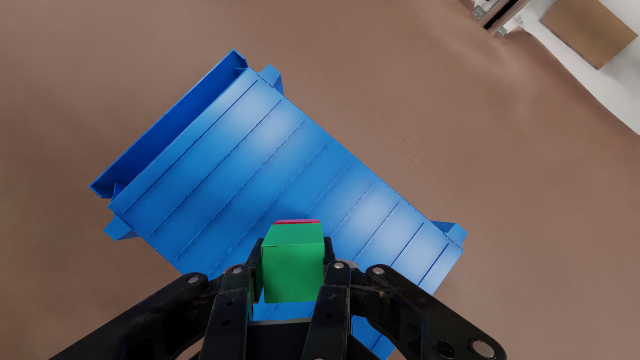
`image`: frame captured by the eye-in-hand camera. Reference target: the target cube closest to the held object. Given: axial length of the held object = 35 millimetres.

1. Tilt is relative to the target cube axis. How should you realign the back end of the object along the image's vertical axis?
Tilt it up
